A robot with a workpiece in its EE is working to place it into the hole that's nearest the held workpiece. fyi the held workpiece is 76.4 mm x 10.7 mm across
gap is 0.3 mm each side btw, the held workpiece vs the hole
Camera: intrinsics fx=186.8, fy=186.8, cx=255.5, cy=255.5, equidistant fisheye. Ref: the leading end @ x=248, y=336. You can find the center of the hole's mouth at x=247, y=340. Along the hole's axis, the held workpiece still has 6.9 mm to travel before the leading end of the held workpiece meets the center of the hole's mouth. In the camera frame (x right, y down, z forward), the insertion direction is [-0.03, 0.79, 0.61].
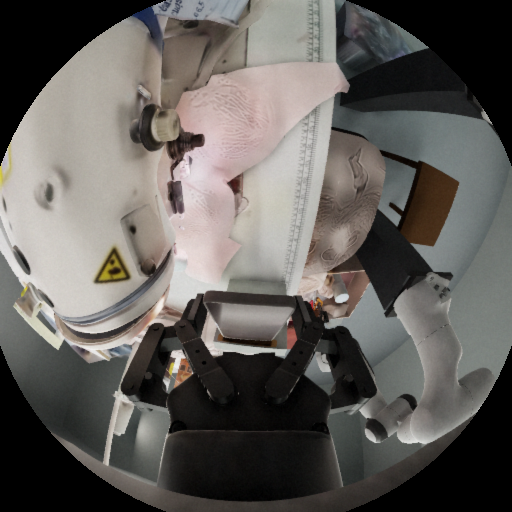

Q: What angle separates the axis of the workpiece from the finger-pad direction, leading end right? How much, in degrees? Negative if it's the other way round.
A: 0
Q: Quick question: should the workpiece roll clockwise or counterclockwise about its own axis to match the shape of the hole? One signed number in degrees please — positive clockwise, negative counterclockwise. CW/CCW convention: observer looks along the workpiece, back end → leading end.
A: +3
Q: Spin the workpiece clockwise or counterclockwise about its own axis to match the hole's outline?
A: clockwise
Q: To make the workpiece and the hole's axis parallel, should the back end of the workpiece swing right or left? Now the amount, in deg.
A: 0°
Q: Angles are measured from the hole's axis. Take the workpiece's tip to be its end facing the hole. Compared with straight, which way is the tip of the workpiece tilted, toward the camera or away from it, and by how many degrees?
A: Away from the camera, 17°
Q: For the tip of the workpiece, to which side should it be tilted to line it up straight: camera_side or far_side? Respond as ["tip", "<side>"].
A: ["tip", "camera_side"]
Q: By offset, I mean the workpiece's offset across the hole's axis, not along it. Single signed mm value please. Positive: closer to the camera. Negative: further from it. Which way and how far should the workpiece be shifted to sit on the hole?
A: 4
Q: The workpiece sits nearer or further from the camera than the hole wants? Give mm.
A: Further, 4 mm.
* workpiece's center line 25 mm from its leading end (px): x=248, y=333
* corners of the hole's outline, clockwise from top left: x=223, y=334, x=271, y=339, x=271, y=346, x=222, y=340
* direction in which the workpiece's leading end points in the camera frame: [-0.05, 0.58, 0.81]
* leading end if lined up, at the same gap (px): x=247, y=338
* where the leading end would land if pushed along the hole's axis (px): x=248, y=338
